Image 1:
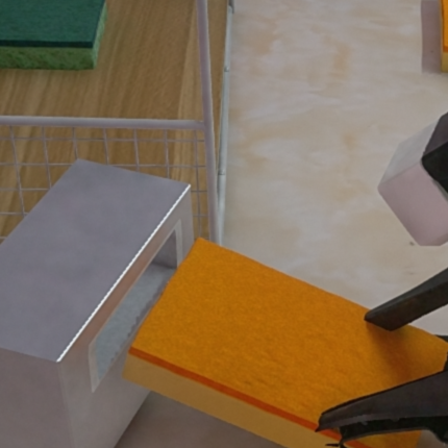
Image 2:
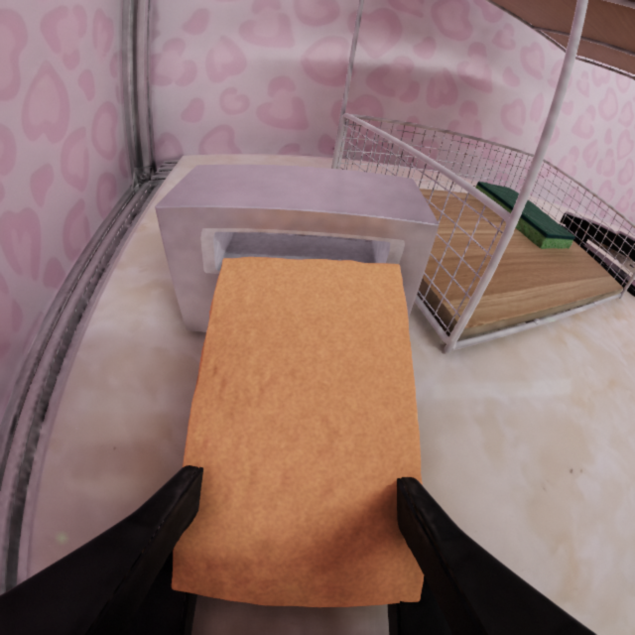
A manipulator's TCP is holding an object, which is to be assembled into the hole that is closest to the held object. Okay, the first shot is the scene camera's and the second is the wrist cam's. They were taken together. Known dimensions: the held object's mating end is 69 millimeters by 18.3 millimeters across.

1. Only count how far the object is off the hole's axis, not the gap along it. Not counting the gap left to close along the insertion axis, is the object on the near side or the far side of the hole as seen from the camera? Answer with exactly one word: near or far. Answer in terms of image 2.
far
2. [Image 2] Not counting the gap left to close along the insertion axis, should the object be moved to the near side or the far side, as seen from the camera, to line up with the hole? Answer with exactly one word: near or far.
near
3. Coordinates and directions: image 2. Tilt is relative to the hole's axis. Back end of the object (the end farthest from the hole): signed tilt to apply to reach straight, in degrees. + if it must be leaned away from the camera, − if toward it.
-15°
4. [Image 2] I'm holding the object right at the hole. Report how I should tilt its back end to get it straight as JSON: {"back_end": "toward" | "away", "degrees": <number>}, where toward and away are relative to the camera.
{"back_end": "toward", "degrees": 15}
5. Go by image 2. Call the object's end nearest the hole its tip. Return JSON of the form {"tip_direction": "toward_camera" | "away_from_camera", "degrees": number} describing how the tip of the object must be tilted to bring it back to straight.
{"tip_direction": "away_from_camera", "degrees": 15}
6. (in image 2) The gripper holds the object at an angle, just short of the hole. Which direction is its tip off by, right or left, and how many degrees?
Left, 2 degrees
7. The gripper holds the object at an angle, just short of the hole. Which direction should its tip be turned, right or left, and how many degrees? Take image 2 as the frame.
Right, 2 degrees
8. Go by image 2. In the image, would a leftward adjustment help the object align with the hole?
Yes
